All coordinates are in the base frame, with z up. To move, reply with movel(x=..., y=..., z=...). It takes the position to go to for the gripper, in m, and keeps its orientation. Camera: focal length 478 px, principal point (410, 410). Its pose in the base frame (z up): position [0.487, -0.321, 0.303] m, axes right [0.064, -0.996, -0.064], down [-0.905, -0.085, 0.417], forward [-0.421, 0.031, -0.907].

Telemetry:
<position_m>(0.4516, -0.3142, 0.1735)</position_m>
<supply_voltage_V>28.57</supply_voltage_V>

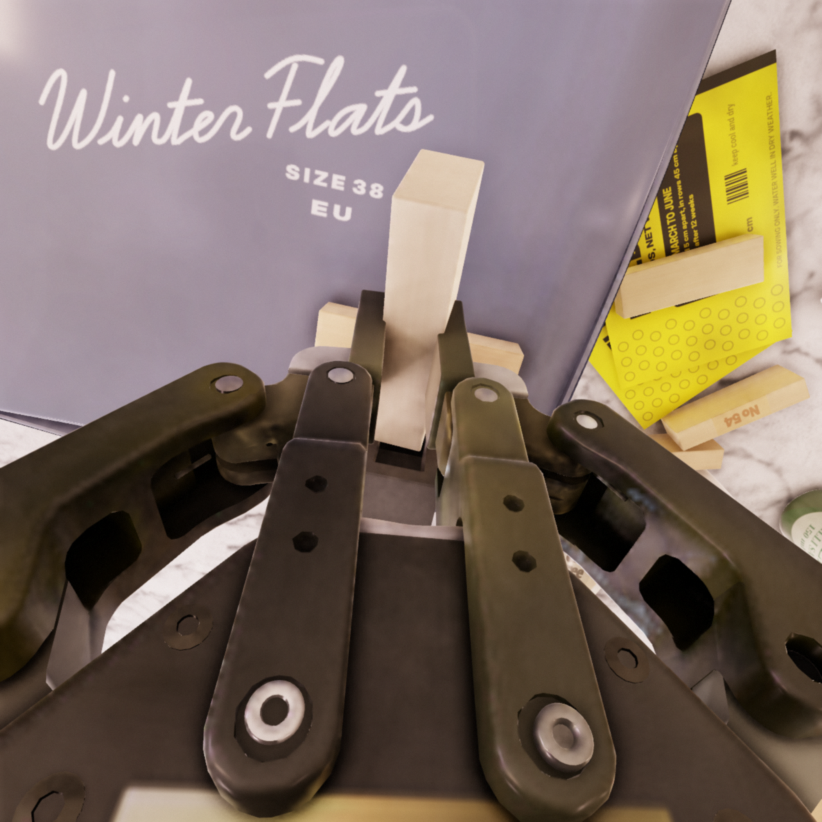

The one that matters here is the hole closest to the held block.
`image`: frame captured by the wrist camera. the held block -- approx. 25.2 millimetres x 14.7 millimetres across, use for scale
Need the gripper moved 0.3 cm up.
movel(x=0.4516, y=-0.3142, z=0.1765)
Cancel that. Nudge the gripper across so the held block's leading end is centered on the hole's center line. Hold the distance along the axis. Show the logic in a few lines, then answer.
Now at (0.4516, -0.3142, 0.1735)
Move by (-0.0001, -0.0005, 0.0062)
x: 0.4516 - 0.0001 = 0.4515
y: -0.3142 - 0.0005 = -0.3147
z: 0.1735 + 0.0062 = 0.1797
=> movel(x=0.4515, y=-0.3147, z=0.1797)
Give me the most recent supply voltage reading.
28.57 V
